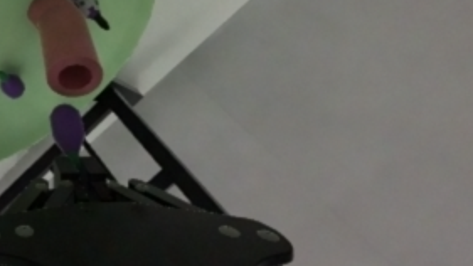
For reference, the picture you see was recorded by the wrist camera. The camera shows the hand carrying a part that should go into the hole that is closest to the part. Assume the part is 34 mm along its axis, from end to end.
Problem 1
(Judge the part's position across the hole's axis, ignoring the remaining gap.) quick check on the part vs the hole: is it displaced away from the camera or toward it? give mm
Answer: away from the camera, 9.0 mm

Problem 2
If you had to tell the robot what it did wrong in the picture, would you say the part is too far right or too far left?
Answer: I'd say it's too far left.

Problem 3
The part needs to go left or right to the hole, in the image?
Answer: Right

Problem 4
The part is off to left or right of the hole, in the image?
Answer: Left

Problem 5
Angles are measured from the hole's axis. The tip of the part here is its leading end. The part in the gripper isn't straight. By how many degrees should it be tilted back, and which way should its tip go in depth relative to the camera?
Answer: 7°, tip away from the camera

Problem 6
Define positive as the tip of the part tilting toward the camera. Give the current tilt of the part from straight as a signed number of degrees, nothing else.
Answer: 7

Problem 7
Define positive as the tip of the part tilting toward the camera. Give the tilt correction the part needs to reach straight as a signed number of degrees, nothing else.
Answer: -7
